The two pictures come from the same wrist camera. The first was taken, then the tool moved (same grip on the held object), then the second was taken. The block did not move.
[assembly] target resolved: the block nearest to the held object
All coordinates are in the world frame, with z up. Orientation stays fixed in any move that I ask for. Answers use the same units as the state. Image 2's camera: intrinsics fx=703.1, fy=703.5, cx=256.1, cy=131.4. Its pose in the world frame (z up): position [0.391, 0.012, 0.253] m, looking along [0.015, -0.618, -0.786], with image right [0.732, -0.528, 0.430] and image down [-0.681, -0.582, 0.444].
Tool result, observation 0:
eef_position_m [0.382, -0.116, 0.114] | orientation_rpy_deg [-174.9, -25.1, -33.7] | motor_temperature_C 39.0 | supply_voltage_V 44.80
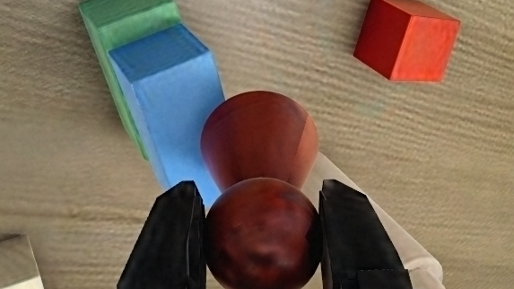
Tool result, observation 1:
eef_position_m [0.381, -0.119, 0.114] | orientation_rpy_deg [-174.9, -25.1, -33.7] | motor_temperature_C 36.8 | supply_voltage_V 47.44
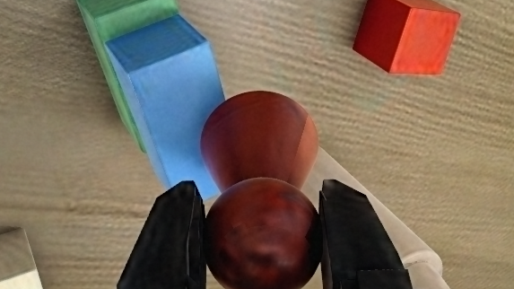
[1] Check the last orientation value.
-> [-174.9, -25.1, -33.7]
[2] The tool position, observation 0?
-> [0.382, -0.116, 0.114]
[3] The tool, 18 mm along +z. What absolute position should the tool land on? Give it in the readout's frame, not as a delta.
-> [0.381, -0.119, 0.132]
